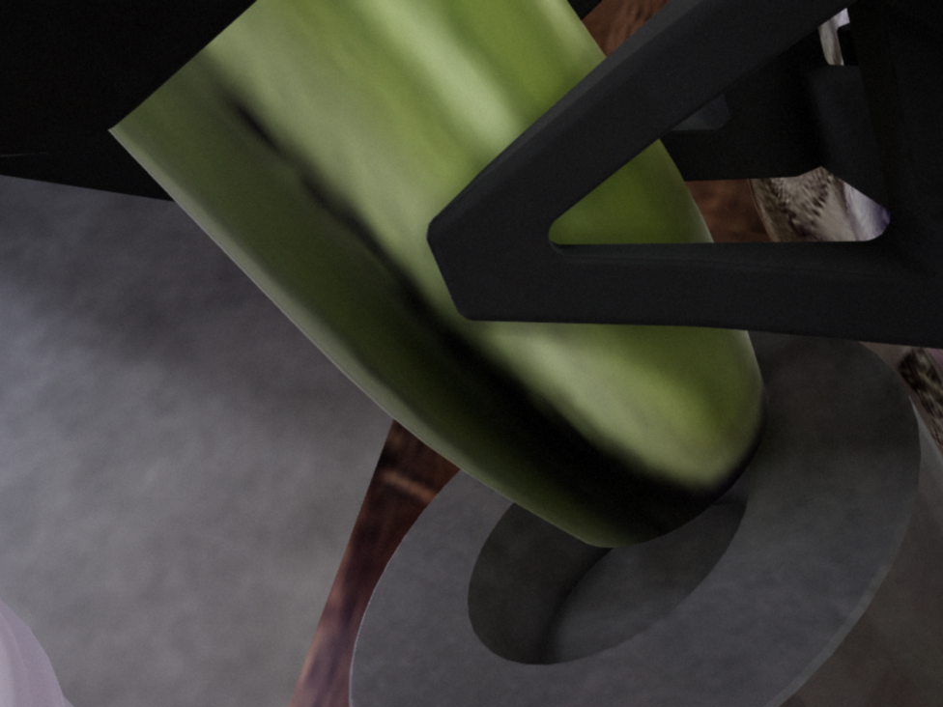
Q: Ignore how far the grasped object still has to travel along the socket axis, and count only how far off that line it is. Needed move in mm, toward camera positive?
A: 3.9 mm

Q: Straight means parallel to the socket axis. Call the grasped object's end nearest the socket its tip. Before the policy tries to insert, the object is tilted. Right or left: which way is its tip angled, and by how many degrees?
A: Right, 3 degrees

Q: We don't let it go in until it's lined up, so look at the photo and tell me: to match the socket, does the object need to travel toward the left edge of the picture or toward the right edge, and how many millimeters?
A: Toward the left edge, 17.3 mm
